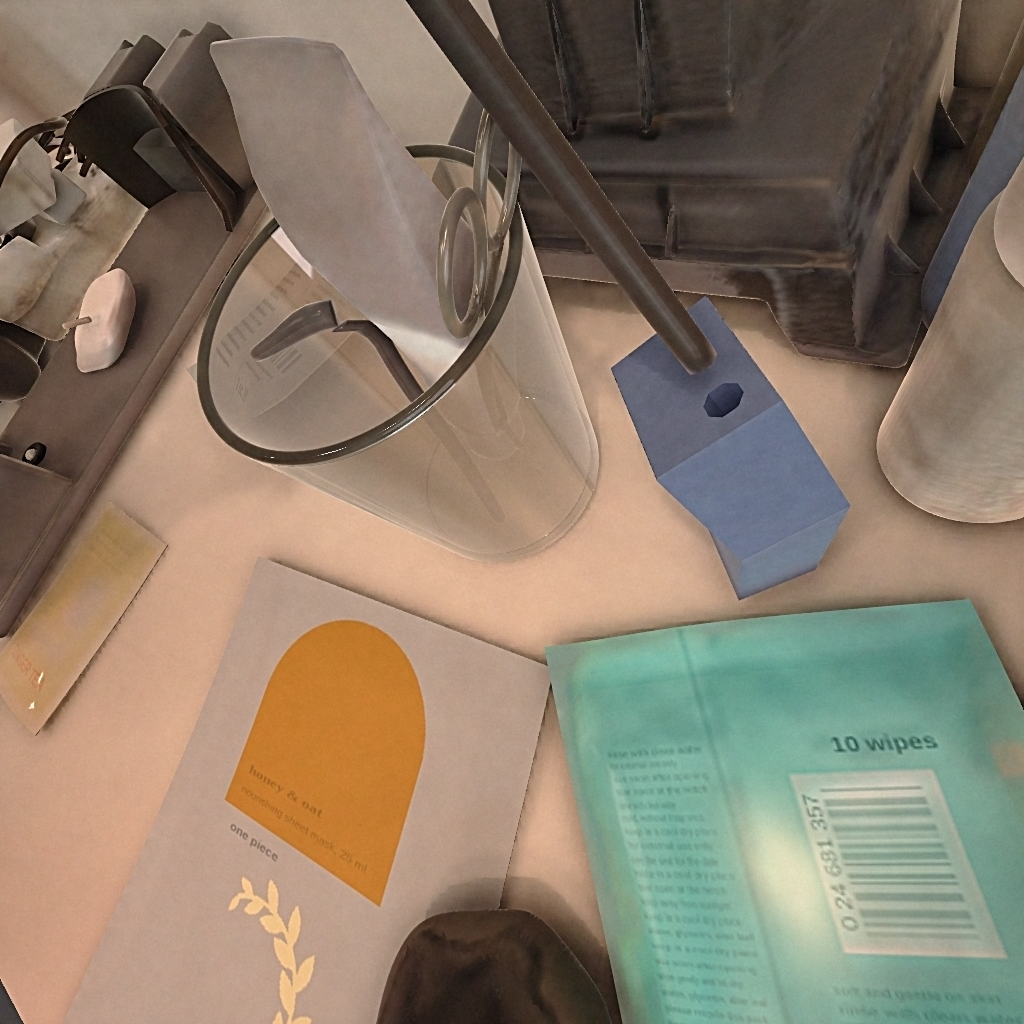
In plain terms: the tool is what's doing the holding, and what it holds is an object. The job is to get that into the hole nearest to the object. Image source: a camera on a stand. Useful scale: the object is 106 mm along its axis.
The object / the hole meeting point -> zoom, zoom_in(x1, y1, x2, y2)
zoom_in(540, 170, 810, 440)
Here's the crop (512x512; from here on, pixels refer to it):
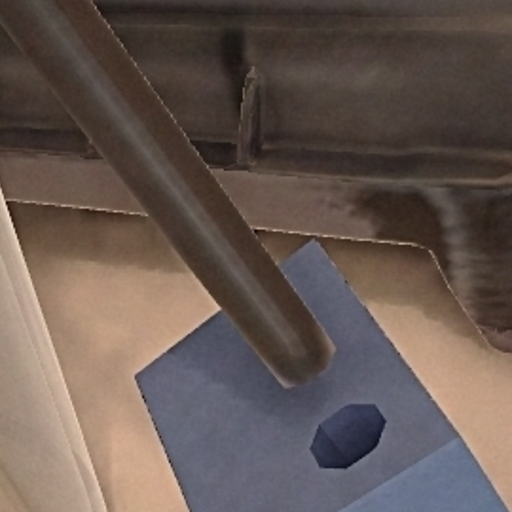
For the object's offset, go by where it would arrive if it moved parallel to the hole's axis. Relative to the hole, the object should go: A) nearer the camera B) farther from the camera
A
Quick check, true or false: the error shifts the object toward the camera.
False
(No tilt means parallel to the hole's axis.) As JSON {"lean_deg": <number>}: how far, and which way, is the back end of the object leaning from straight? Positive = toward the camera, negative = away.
{"lean_deg": -12}
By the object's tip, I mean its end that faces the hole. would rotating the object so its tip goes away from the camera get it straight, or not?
yes
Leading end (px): (307, 364)
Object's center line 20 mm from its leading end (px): (172, 172)
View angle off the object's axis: 61 degrees
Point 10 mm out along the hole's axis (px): (294, 367)
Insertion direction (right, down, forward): [0.67, 0.44, 0.60]
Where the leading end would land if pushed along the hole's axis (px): (349, 420)
